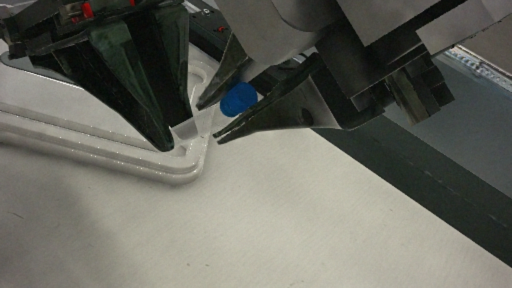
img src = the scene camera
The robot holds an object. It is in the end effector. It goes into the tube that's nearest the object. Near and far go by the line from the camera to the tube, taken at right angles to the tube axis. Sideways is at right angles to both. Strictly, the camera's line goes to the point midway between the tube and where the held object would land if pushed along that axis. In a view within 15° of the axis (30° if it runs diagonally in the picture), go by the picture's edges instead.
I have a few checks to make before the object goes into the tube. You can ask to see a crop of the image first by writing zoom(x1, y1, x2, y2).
zoom(170, 60, 270, 160)
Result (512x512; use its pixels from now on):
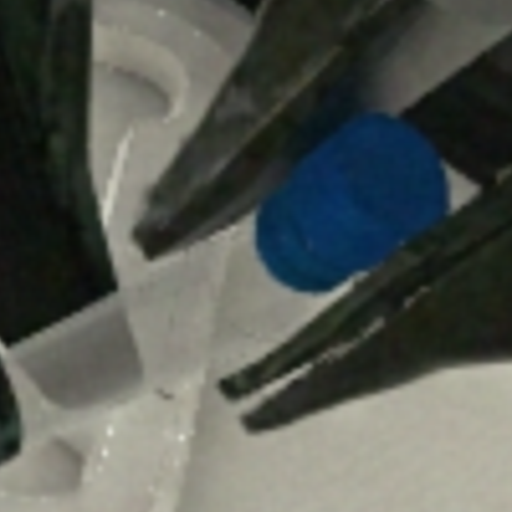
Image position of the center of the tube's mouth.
[260, 282]
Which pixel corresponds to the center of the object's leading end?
[294, 247]
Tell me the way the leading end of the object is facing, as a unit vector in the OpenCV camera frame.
[-0.59, 0.35, 0.73]
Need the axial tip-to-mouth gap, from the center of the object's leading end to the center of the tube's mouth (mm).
15
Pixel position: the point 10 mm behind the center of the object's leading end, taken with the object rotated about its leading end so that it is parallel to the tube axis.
[351, 220]
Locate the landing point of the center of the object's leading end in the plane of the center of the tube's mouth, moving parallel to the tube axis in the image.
[212, 288]
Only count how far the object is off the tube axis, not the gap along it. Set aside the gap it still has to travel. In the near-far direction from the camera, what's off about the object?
It's too near the camera.
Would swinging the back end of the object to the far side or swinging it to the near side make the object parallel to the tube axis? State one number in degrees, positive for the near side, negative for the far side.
+6
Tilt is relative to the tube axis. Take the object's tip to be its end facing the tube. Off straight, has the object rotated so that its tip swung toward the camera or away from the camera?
Toward the camera
